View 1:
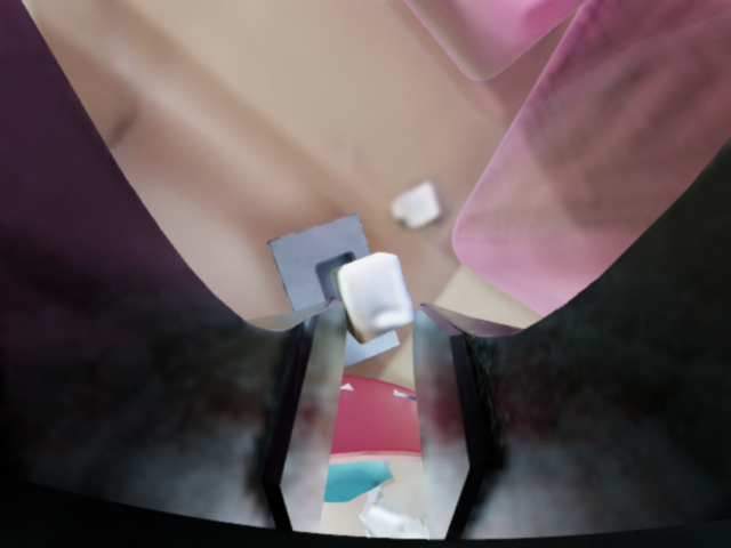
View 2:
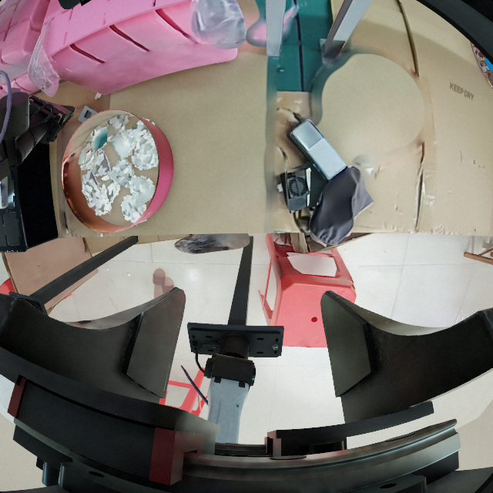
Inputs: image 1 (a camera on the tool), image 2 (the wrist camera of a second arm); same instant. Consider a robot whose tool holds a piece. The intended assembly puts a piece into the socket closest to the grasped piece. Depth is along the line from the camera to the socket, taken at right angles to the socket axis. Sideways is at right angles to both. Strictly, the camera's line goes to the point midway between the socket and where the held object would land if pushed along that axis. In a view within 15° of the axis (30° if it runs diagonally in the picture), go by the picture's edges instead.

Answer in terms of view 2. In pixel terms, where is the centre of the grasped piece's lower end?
(72, 111)
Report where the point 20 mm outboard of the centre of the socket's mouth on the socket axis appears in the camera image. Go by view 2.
(83, 113)
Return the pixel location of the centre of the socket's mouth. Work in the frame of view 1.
(341, 280)
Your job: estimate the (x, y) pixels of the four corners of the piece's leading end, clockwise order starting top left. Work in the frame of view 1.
(327, 269), (383, 250), (402, 314), (348, 334)
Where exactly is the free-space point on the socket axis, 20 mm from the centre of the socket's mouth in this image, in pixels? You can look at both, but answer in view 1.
(350, 285)
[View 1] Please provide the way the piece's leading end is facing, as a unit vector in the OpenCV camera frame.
[-0.25, -0.08, 0.97]
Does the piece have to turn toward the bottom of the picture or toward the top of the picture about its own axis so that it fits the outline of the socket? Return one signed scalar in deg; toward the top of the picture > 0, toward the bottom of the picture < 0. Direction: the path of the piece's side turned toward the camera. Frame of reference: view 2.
1
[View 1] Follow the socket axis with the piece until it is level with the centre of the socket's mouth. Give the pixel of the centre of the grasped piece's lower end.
(334, 276)
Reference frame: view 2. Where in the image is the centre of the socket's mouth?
(87, 114)
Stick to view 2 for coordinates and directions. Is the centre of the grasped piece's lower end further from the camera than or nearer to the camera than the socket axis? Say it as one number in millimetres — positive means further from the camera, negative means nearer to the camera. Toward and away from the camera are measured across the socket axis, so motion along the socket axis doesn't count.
3.2
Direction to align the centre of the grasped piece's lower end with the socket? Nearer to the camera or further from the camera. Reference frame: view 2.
nearer
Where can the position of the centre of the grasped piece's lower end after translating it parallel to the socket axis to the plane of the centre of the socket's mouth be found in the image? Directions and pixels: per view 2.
(86, 115)
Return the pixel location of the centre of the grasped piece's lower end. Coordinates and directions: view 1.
(366, 292)
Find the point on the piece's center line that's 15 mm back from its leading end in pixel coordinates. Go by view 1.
(378, 299)
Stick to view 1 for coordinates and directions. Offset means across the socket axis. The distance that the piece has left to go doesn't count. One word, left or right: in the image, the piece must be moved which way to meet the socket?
right
